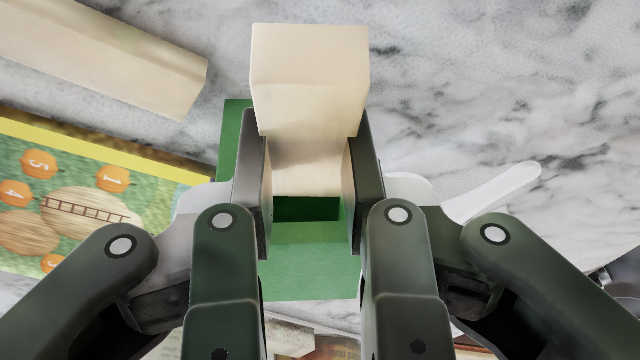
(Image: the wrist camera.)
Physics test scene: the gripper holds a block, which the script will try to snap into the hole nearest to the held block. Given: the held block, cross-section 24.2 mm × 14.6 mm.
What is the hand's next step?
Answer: Tilt the block's back end 19° away from the camera, pivoting on its leading end. Twist it 2° counterclockwise, as seen from its back end. Shift the block 3.4 mm toward the camera. Then guide it straight in.
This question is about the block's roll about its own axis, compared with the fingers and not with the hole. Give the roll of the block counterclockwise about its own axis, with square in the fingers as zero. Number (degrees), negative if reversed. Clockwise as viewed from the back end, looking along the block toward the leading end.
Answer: -2
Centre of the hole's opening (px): (304, 200)
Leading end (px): (306, 176)
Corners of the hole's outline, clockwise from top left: (266, 181), (341, 179), (345, 220), (265, 222)
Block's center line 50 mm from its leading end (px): (308, 110)
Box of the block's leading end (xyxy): [270, 157, 340, 197]
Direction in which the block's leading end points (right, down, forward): [-0.04, 0.33, 0.94]
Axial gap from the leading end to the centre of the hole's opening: 9.3 mm
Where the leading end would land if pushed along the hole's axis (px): (306, 192)
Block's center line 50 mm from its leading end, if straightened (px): (304, 61)
